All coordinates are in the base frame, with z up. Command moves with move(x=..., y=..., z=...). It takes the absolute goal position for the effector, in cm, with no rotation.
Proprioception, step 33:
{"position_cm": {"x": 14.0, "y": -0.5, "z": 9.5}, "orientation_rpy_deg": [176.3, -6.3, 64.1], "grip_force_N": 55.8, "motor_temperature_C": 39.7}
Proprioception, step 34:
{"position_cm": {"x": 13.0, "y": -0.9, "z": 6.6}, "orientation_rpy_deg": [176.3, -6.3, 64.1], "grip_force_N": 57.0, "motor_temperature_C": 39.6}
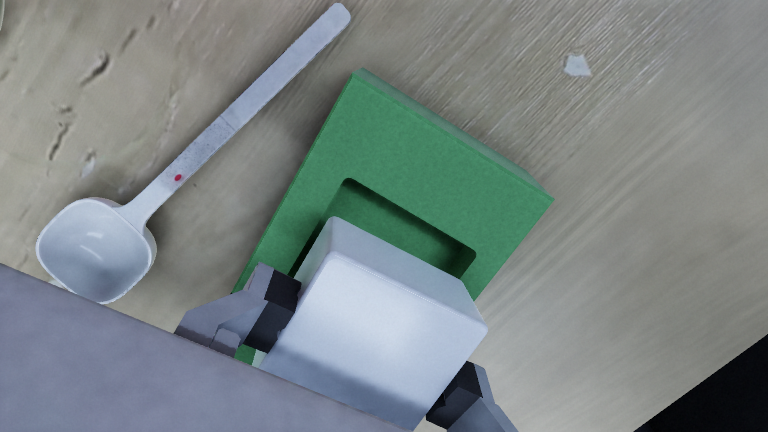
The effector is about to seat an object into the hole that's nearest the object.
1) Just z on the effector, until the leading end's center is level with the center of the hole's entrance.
move(x=13.0, y=-0.9, z=5.4)
